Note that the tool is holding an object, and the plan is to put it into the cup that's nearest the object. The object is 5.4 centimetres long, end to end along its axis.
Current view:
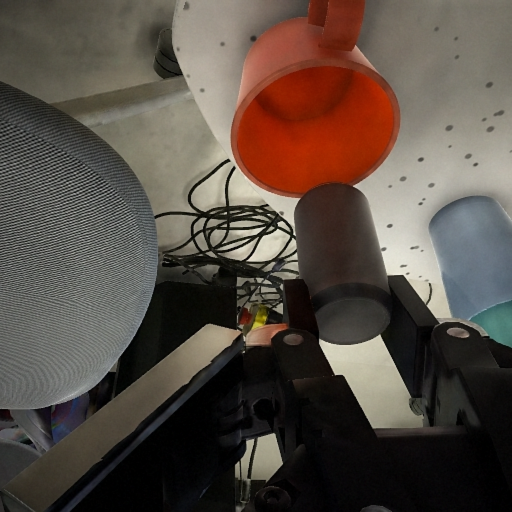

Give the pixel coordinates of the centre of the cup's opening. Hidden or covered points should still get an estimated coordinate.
(315, 138)
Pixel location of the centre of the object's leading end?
(330, 207)
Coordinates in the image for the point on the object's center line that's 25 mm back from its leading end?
(338, 254)
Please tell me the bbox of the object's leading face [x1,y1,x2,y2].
[297, 180, 364, 231]
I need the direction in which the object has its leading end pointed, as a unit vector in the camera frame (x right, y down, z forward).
[-0.01, -0.71, 0.71]
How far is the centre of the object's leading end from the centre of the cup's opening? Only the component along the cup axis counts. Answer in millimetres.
7.9 mm
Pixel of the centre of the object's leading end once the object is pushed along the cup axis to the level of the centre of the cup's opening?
(327, 192)
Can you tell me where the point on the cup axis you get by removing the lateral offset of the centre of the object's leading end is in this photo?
(319, 153)
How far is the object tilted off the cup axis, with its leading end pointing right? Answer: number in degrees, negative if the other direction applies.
2
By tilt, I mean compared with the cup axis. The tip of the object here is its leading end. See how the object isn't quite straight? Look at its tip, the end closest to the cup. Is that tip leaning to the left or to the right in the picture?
Right
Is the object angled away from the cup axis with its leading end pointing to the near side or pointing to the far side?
far side
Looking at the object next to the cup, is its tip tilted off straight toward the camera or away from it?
Its tip is tilted off away from the camera.
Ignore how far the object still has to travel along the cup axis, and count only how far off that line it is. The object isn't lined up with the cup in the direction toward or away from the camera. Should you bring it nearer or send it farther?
Nearer
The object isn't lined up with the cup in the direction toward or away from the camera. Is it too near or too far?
Too far
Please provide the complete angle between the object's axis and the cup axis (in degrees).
7
